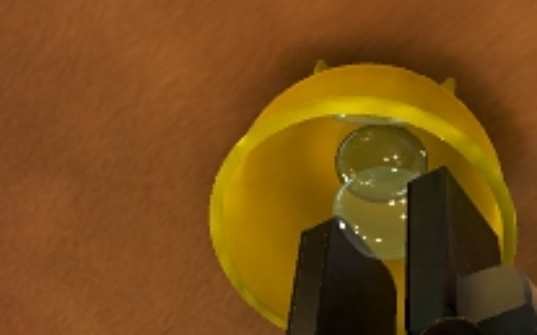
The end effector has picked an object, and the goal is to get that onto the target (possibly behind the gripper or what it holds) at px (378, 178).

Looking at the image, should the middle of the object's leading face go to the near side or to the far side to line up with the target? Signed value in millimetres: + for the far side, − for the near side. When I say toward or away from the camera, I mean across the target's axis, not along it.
9.4

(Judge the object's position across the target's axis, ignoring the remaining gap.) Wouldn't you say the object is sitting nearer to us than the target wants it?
Yes

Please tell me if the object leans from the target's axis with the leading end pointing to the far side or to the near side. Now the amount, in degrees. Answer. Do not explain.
2° to the near side

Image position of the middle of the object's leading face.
(388, 204)

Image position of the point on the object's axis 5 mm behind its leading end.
(386, 221)

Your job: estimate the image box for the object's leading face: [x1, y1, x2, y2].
[335, 161, 440, 244]

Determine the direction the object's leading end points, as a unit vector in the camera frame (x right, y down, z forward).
[0.08, -0.46, 0.88]

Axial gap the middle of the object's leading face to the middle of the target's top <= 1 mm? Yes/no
No

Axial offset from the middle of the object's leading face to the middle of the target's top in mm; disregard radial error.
21.3 mm

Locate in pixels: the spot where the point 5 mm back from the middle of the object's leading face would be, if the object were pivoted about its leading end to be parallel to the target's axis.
(385, 220)

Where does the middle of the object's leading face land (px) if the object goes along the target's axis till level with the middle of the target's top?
(396, 143)

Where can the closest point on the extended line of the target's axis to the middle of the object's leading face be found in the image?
(368, 241)
